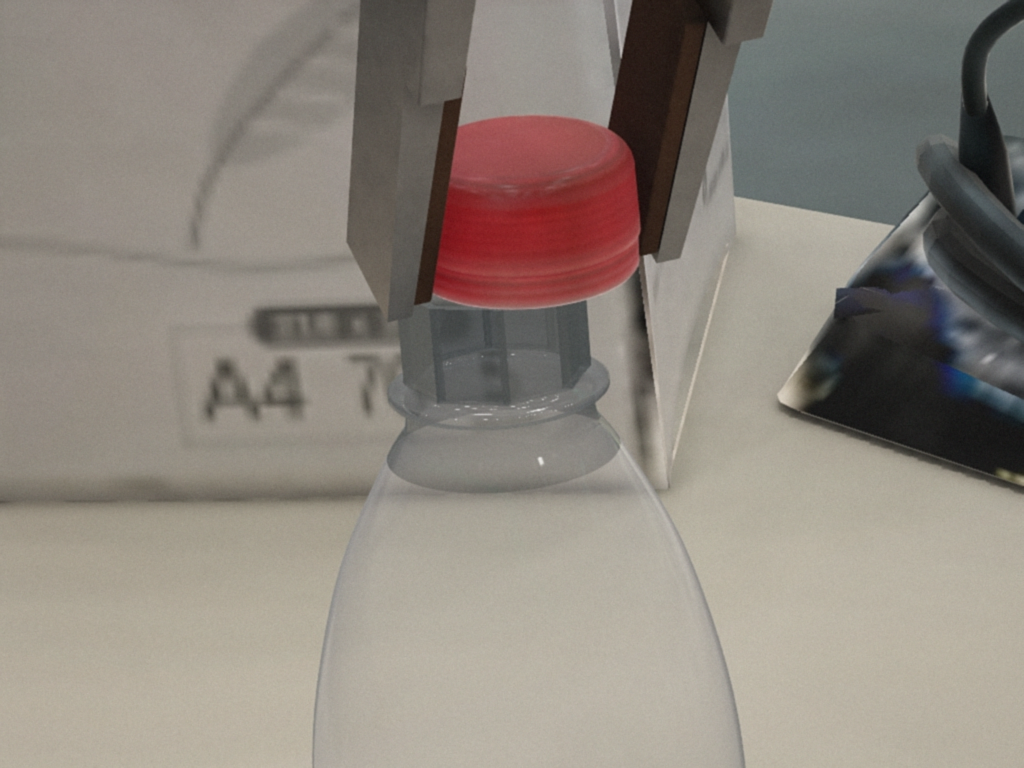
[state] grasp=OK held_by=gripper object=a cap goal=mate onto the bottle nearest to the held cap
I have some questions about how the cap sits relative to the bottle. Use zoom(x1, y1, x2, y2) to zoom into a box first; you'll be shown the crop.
zoom(350, 40, 750, 440)
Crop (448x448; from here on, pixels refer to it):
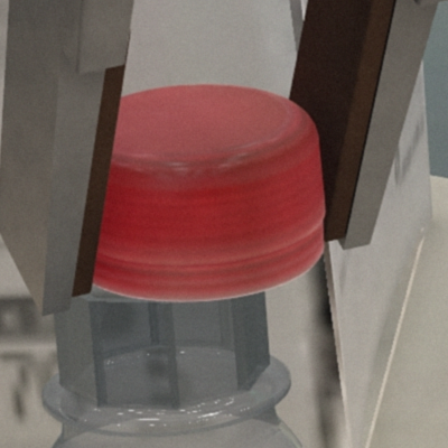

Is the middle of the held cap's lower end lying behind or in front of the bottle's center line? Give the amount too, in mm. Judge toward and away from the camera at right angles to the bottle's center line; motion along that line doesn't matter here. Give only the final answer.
3.8 mm in front

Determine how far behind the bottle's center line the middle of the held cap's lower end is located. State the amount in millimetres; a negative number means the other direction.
-3.8

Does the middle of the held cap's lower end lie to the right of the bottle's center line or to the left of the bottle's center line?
Right

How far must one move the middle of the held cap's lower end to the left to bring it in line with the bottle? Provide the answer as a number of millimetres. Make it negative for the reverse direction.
5.4

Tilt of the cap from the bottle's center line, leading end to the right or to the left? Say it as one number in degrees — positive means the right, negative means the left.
-1

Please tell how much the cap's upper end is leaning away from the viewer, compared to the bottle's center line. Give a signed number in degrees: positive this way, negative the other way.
-4

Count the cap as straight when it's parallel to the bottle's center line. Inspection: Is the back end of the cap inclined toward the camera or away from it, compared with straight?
The back end is inclined 4° toward the camera.

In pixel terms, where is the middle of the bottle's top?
[156, 270]

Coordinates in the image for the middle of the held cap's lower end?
[198, 254]

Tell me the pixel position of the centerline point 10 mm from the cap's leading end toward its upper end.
[194, 180]

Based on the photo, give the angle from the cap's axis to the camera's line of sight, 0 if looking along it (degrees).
68

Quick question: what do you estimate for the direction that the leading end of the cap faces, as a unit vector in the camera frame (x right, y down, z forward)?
[0.06, 0.92, 0.40]

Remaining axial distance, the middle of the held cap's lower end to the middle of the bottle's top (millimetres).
2.9 mm

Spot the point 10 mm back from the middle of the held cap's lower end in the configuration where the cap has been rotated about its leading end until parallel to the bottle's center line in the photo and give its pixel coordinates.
[192, 179]

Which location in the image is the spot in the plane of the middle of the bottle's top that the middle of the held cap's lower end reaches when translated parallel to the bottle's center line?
[200, 276]
